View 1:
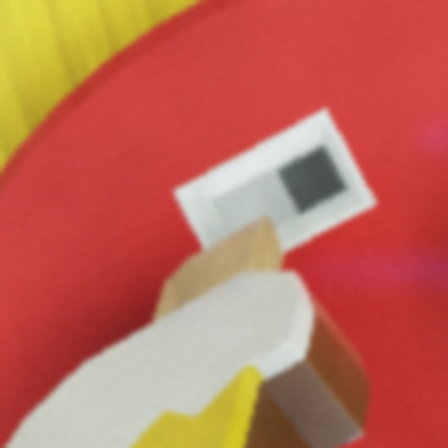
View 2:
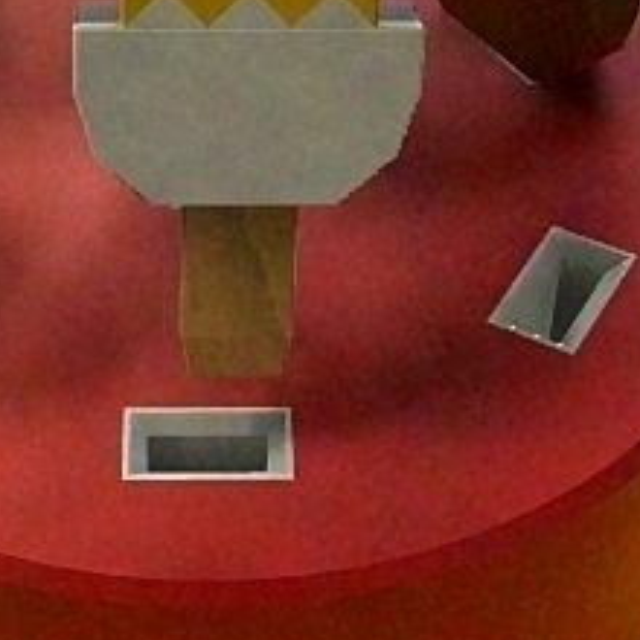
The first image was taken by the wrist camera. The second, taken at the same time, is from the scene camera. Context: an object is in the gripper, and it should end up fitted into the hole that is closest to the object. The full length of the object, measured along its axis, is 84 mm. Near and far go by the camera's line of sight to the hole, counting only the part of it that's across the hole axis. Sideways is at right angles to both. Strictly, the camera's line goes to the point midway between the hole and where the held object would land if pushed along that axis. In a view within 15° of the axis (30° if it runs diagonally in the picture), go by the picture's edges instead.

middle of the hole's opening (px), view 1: (273, 197)
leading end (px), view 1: (232, 243)
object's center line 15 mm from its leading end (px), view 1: (200, 351)
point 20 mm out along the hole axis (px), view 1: (186, 241)
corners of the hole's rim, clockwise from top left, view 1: (191, 197), (320, 127), (357, 197), (227, 265)
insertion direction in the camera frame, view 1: [0.36, -0.03, 0.93]
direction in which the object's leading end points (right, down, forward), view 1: [0.18, -0.36, 0.91]
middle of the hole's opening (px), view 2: (207, 443)
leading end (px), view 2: (234, 374)
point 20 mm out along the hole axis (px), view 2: (206, 268)
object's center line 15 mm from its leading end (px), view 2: (239, 201)
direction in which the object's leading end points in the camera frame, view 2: [0.00, 0.90, 0.43]
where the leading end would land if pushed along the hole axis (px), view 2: (233, 428)
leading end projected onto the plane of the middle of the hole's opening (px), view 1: (259, 228)

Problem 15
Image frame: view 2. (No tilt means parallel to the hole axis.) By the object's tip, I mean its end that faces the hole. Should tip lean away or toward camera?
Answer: away

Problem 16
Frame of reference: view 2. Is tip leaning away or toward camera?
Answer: toward

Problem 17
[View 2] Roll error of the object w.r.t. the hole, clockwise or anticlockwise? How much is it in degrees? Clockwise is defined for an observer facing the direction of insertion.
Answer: 2° anticlockwise

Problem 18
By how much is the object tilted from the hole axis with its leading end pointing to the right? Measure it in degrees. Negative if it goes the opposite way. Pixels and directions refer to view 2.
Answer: -1

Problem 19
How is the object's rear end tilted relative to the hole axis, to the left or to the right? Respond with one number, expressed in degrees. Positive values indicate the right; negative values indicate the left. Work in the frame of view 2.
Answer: 1

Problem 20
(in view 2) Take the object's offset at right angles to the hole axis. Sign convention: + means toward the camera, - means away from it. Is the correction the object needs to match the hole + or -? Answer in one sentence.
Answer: The correction is +.

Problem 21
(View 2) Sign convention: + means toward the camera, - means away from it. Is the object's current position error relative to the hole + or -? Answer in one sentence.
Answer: The error is -.
